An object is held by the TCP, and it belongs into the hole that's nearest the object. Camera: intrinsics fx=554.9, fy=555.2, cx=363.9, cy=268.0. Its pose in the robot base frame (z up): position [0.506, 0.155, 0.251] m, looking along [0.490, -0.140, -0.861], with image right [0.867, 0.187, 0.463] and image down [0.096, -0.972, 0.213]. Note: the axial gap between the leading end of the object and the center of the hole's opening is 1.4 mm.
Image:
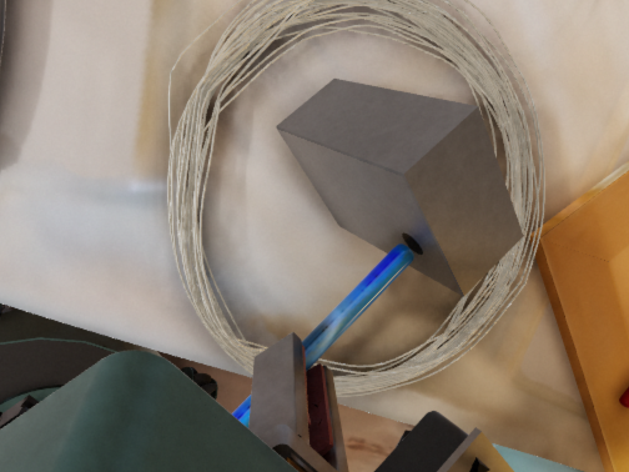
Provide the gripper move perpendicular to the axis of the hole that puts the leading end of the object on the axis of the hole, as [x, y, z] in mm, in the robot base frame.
[-1.8, 1.6, 3.4]
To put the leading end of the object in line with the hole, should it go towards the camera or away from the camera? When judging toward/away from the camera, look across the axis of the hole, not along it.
Towards
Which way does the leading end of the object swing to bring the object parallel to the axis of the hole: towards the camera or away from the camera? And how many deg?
Towards, 0.1°
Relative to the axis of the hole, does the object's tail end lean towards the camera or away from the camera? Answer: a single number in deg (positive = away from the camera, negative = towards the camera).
-0.1
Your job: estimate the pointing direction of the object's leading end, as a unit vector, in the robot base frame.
[0.64, 0.77, -0.02]
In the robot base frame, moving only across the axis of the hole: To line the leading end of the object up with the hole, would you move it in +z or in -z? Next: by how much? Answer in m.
+z, 0.0034 m
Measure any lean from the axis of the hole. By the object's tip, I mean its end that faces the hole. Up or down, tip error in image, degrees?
Up 1.9°
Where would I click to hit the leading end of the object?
(408, 249)
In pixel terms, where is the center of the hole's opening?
(412, 243)
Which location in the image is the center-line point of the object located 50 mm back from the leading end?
(318, 341)
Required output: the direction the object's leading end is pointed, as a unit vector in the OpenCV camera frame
[0.69, -0.69, 0.22]
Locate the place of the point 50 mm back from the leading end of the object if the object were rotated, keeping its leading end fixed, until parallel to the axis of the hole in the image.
(314, 338)
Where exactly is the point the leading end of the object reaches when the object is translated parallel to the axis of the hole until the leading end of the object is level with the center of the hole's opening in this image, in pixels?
(410, 246)
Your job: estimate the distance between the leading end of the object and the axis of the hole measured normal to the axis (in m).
0.0042 m
